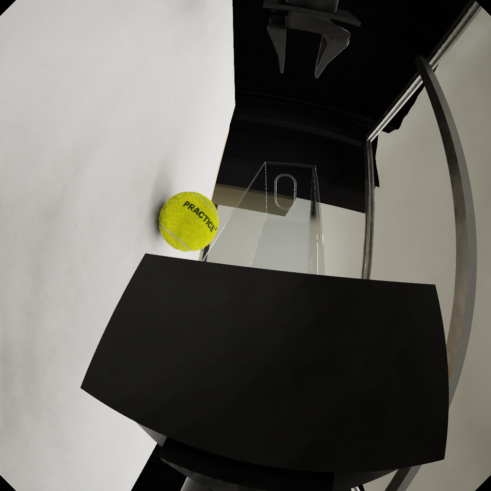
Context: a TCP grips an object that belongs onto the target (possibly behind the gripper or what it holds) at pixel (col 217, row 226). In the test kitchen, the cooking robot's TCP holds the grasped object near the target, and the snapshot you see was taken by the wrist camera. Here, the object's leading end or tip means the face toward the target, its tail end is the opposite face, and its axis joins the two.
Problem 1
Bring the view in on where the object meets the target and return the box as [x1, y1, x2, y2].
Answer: [140, 90, 430, 380]
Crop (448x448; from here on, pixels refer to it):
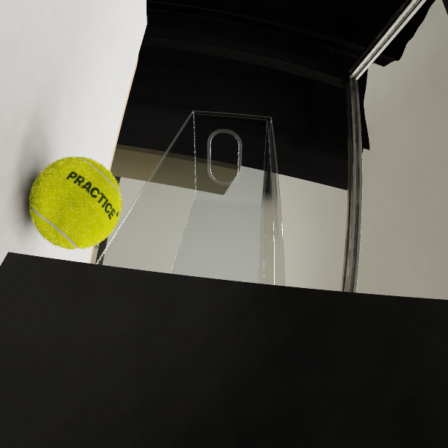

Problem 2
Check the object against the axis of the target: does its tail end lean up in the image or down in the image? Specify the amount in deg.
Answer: Up, 6 deg

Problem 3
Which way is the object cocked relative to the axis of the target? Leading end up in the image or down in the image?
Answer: Down

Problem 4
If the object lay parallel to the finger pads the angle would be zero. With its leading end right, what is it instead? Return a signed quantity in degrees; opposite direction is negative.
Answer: -89

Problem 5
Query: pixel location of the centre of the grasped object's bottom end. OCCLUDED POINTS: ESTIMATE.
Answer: (165, 222)

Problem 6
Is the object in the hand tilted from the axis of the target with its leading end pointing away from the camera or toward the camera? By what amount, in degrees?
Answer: Away, 13 deg

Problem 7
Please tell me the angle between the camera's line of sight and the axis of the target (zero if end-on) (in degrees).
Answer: 82 deg

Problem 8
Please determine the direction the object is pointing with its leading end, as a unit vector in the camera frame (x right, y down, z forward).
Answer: [-0.97, -0.09, 0.23]

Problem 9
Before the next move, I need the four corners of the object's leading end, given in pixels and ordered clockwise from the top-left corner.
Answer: (193, 108), (195, 197), (116, 422), (72, 299)

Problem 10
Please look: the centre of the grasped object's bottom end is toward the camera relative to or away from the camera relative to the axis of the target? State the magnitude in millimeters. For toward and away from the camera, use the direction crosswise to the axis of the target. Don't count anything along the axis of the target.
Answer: Unclear from this view: somewhere between 13.0 mm toward and 7.0 mm away. A closer look or another angle would help.

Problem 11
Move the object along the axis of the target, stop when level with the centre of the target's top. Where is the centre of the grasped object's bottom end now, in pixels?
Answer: (119, 214)

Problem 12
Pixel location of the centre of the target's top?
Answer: (119, 211)

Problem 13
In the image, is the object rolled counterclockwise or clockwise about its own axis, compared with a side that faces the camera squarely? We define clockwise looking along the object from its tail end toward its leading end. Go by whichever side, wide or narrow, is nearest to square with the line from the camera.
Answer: Counterclockwise
